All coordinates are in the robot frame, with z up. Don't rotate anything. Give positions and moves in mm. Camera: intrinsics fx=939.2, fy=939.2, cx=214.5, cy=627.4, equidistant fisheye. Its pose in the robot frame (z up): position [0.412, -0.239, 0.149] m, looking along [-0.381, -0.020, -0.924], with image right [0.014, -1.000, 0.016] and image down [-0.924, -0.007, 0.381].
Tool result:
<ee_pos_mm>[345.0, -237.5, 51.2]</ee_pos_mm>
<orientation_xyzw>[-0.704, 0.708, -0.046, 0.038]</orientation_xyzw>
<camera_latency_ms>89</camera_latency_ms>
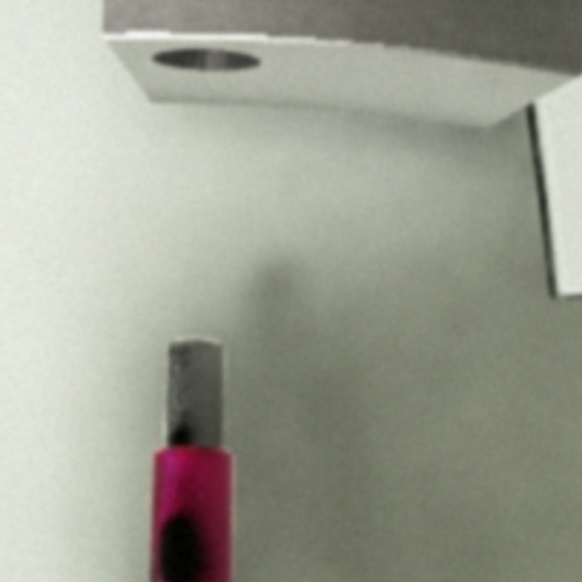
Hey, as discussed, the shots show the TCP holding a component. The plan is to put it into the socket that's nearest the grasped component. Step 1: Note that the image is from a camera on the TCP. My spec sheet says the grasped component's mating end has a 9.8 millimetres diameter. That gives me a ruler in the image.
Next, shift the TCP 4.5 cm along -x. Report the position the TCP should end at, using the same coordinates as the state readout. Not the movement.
[300.0, -237.5, 51.2]
